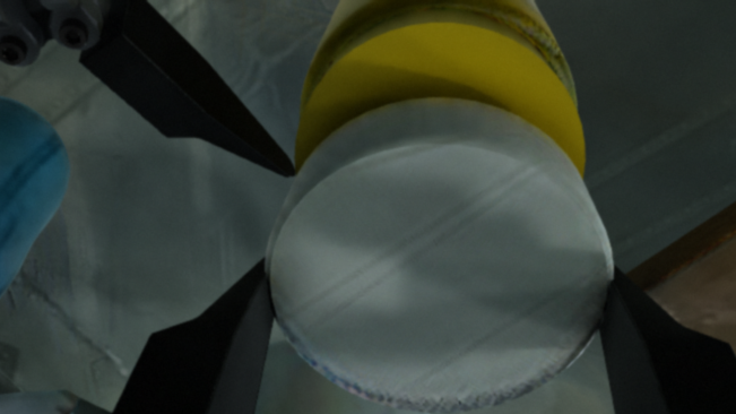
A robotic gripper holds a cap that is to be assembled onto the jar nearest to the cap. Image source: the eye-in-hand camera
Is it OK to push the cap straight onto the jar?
Not yet. Swing the cap's back end 4.6° toward the camera, pivoting on its leading end. Move the cap 12 mm toward the camera. Then push it straight on.
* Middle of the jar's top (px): x=438, y=168
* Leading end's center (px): x=437, y=240
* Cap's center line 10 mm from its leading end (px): x=436, y=271
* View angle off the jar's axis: 24.1°
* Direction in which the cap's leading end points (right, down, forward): [0.05, -0.56, 0.83]
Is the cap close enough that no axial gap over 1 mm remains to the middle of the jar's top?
No
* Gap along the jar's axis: 6 mm
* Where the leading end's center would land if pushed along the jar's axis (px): x=436, y=224
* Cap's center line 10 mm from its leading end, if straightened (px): x=437, y=268
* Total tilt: 4.6°
